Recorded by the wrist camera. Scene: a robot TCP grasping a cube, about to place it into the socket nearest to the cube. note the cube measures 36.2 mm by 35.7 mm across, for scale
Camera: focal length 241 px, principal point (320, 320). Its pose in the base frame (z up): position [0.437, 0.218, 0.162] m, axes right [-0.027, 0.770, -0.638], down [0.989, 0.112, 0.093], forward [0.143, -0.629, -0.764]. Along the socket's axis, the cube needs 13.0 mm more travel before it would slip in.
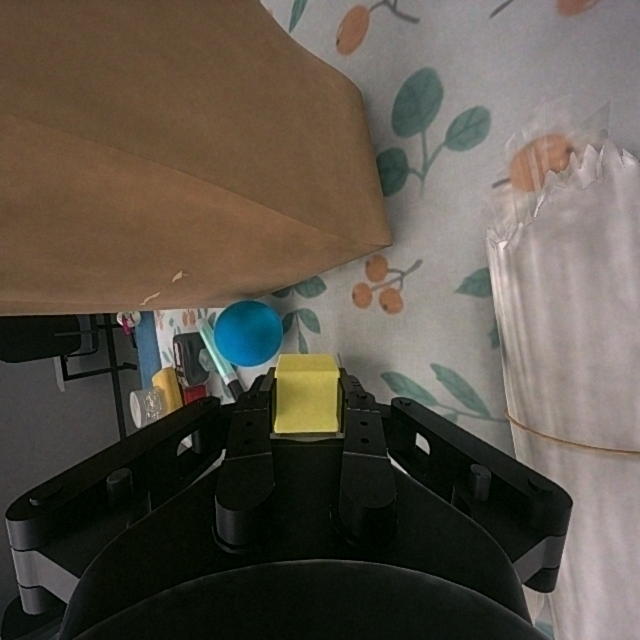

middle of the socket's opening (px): (306, 420)
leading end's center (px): (306, 416)
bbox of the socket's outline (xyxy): [275, 407, 336, 437]
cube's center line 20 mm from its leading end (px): (306, 386)
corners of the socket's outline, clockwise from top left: (282, 407), (331, 407), (336, 437), (275, 437)
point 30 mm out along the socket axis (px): (307, 380)
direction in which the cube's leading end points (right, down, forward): [-0.02, 0.99, 0.14]
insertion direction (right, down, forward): [-0.03, 0.99, 0.14]
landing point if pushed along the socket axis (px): (305, 435)
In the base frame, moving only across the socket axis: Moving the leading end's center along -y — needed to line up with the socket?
yes
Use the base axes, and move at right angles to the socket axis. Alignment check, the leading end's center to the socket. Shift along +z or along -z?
-z
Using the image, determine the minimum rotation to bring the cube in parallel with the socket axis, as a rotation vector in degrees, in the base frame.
[0, 0, 0]
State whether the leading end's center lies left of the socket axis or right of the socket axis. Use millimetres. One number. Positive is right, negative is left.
0
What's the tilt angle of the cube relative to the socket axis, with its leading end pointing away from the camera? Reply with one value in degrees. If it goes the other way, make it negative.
0
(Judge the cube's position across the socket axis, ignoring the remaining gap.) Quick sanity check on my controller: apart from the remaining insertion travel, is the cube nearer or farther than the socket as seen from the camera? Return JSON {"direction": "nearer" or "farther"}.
{"direction": "nearer"}
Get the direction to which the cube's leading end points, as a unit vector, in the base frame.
[1.00, 0.01, 0.00]
